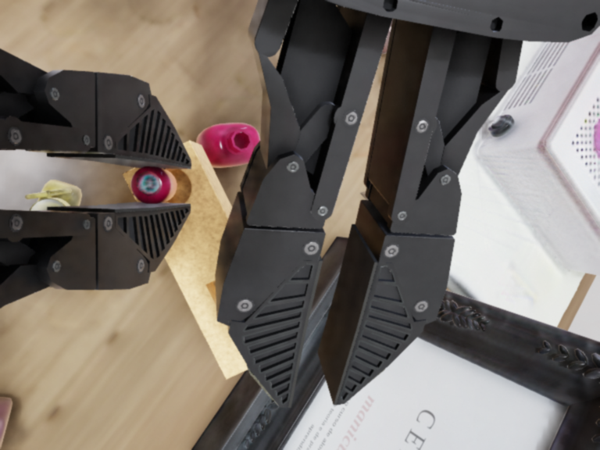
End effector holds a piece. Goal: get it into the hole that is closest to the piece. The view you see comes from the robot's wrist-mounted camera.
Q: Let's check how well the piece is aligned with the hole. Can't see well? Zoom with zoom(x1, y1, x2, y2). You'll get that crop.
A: zoom(90, 120, 220, 250)
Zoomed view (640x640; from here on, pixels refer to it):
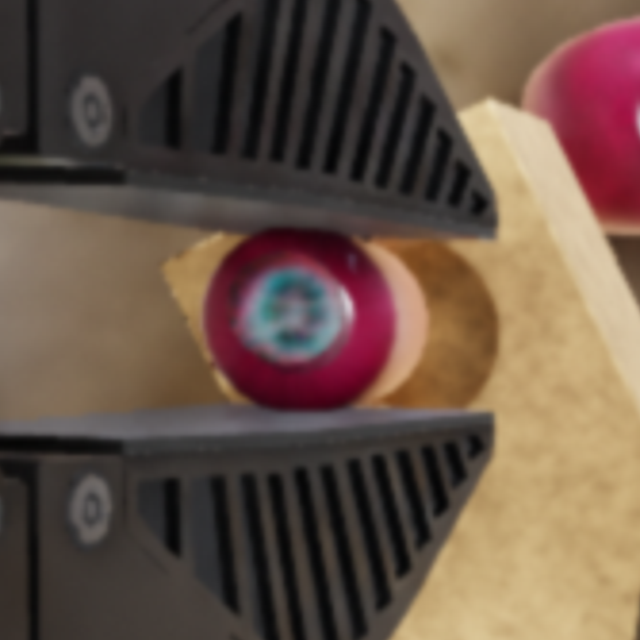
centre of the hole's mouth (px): [404, 332]
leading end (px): [341, 321]
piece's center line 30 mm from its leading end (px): [304, 320]
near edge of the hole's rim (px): [500, 335]
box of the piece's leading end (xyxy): [254, 236, 428, 405]
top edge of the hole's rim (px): [405, 234]
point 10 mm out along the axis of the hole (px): [373, 331]
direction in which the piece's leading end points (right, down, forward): [-0.20, -0.08, 0.98]
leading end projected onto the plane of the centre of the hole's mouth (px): [359, 322]
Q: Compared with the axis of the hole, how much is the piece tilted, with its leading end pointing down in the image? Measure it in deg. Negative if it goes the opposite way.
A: 0
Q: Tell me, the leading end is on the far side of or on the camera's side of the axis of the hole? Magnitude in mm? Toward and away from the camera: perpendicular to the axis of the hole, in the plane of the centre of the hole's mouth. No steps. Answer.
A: far side, 5.0 mm
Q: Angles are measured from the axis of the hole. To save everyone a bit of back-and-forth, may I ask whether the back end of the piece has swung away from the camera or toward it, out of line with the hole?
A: Toward
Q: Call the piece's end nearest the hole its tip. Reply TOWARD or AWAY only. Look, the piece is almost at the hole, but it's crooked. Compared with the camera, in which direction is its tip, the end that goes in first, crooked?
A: AWAY
